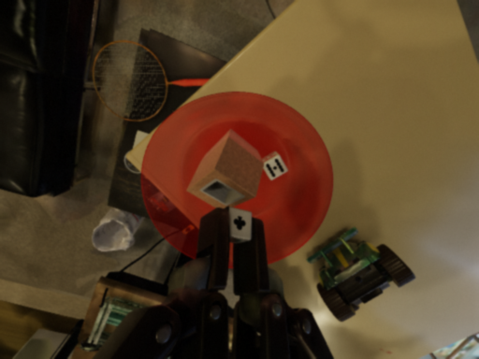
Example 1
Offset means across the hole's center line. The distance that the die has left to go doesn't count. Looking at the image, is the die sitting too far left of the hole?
No
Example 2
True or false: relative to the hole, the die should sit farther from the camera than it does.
False
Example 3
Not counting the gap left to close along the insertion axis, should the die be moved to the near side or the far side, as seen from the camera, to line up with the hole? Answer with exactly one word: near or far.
near
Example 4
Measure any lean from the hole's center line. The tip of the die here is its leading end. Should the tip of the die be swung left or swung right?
It should be swung right.
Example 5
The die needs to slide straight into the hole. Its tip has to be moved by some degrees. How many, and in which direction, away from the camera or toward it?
8 degrees, away from the camera.
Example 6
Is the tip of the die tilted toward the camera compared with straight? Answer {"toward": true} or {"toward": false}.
{"toward": true}
